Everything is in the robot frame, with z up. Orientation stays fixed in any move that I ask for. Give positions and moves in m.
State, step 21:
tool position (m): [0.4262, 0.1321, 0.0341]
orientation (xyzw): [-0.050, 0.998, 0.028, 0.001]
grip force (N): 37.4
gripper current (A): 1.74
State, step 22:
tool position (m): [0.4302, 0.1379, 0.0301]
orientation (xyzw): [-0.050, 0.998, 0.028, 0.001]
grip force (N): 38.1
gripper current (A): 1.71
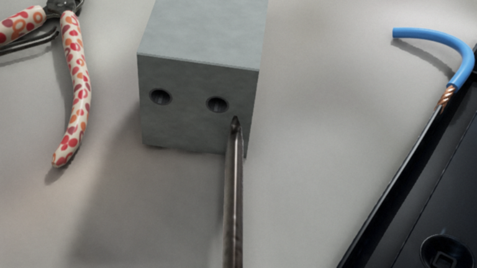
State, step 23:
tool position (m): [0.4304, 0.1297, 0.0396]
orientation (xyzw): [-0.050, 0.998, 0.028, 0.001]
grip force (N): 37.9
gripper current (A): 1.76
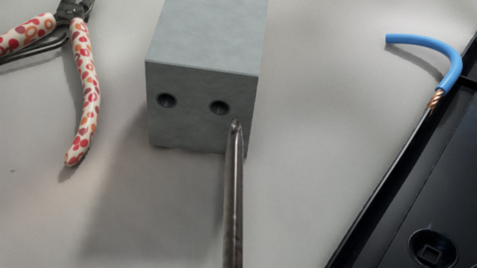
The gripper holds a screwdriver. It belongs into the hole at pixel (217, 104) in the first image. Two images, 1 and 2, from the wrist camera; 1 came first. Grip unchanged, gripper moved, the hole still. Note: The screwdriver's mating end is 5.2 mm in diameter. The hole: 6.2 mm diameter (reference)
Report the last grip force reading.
37.9 N
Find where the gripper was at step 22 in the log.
[0.4302, 0.1379, 0.0301]
